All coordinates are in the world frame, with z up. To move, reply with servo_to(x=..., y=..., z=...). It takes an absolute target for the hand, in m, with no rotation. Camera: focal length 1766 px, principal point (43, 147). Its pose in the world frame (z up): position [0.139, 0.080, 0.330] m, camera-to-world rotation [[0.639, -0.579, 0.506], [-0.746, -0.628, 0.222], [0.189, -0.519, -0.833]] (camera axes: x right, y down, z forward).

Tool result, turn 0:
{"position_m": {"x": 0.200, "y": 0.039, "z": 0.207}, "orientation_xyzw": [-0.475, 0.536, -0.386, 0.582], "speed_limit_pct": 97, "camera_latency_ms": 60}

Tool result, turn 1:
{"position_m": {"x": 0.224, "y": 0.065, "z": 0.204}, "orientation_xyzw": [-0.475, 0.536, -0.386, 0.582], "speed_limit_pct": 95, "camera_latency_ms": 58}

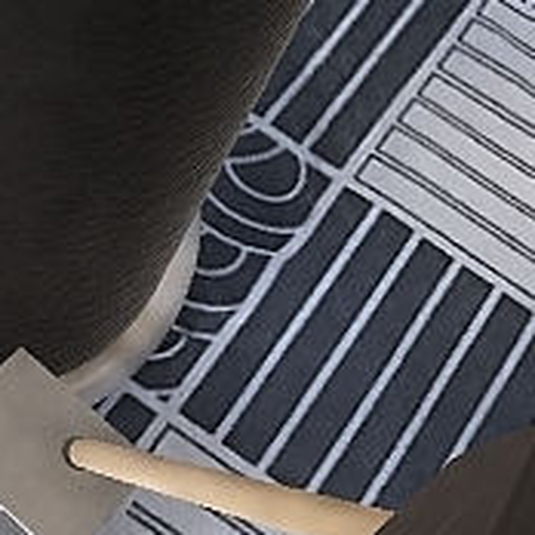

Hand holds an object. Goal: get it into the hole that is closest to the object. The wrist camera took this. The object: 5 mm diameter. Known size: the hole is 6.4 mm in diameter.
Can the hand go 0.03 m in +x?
servo_to(x=0.254, y=0.065, z=0.204)

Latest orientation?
[-0.475, 0.536, -0.386, 0.582]

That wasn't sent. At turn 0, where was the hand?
{"x": 0.200, "y": 0.039, "z": 0.207}
